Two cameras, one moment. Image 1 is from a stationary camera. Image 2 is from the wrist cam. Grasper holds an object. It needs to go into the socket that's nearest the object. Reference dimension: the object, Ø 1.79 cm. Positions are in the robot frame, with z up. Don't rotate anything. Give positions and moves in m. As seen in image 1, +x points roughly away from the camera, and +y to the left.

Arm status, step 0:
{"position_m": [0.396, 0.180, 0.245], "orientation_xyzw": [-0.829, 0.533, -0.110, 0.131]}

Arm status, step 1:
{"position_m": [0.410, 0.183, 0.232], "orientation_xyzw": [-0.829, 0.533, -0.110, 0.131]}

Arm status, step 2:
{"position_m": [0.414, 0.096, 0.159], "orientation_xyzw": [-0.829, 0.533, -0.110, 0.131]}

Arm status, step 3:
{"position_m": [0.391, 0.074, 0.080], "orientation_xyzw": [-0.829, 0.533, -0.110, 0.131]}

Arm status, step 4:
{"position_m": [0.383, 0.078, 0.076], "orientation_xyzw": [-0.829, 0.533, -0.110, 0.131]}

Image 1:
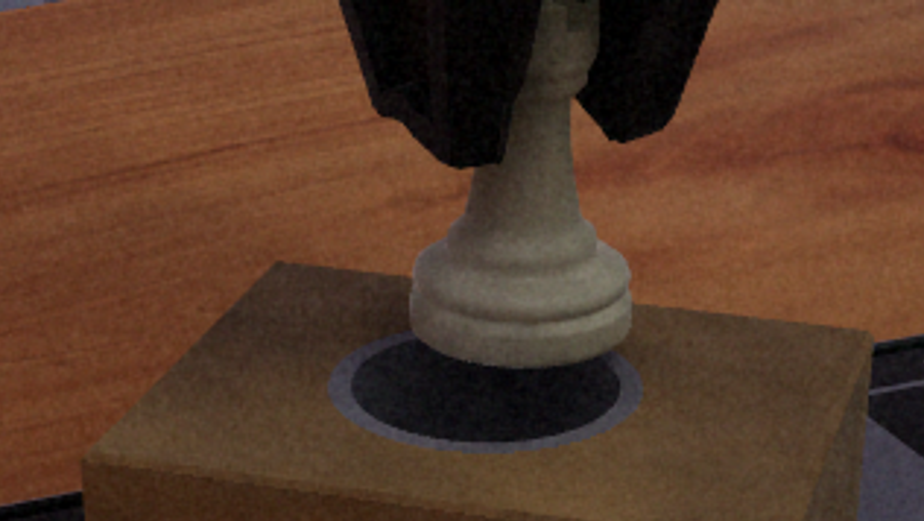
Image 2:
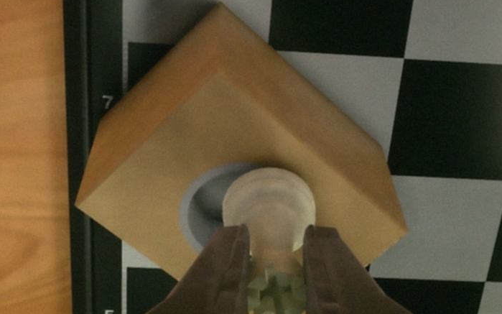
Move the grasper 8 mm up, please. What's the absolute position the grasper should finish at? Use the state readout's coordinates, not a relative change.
[0.383, 0.078, 0.084]
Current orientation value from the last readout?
[-0.829, 0.533, -0.110, 0.131]
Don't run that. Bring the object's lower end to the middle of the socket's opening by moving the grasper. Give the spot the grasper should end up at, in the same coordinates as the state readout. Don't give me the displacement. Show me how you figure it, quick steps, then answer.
Now at [0.383, 0.078, 0.076]
Move by [-0.006, 0.003, -0.002]
x: 0.383 - 0.006 = 0.377
y: 0.078 + 0.003 = 0.081
z: 0.076 - 0.002 = 0.074
So: [0.377, 0.081, 0.074]
